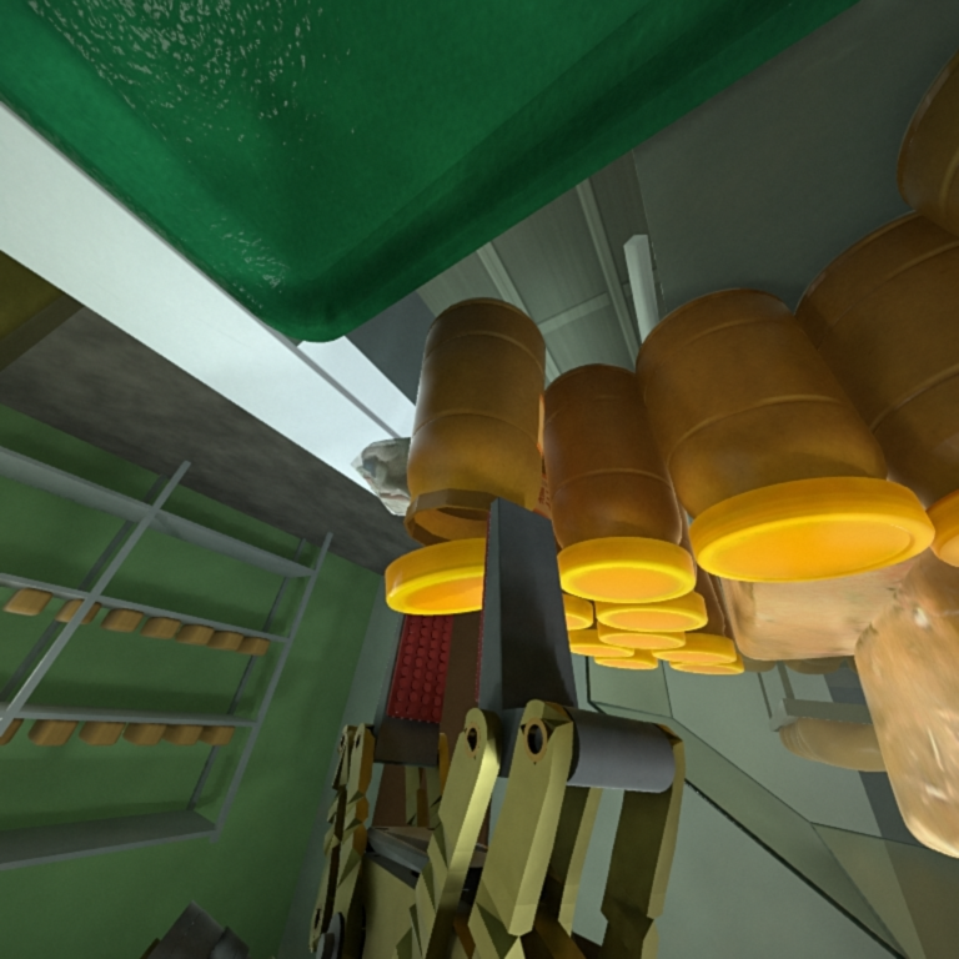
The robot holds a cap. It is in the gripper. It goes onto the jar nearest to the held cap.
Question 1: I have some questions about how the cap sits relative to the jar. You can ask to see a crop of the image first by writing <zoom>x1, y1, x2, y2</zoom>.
<zoom>340, 400, 600, 660</zoom>
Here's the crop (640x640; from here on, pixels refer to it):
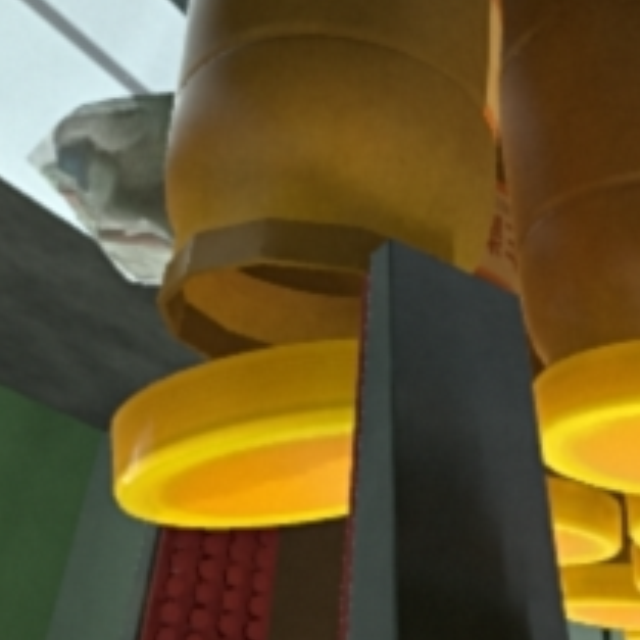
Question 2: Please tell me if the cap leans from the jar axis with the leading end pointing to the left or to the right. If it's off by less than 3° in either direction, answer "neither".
left
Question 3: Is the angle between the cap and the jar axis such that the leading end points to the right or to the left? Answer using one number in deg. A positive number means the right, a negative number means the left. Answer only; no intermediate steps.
-15
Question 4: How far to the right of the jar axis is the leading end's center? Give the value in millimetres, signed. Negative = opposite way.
0.2
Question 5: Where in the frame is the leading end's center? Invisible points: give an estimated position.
(303,413)
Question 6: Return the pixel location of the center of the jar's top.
(313,336)
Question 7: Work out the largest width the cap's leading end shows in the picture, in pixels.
376
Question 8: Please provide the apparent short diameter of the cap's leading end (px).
117
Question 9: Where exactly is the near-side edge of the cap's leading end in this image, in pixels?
(314,341)
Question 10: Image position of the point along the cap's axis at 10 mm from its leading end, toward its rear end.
(310,476)
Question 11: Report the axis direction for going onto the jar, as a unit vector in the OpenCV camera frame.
[0.12, -0.83, 0.54]
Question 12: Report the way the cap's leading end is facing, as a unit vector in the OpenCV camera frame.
[-0.14, -0.84, 0.52]
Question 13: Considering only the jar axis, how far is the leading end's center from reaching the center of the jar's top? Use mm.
12.7 mm
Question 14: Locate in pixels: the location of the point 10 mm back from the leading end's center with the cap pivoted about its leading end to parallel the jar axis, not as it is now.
(293,476)
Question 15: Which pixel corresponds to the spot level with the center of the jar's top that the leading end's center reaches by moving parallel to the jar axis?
(314,339)
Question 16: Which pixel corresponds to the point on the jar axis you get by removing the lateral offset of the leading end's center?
(302,410)
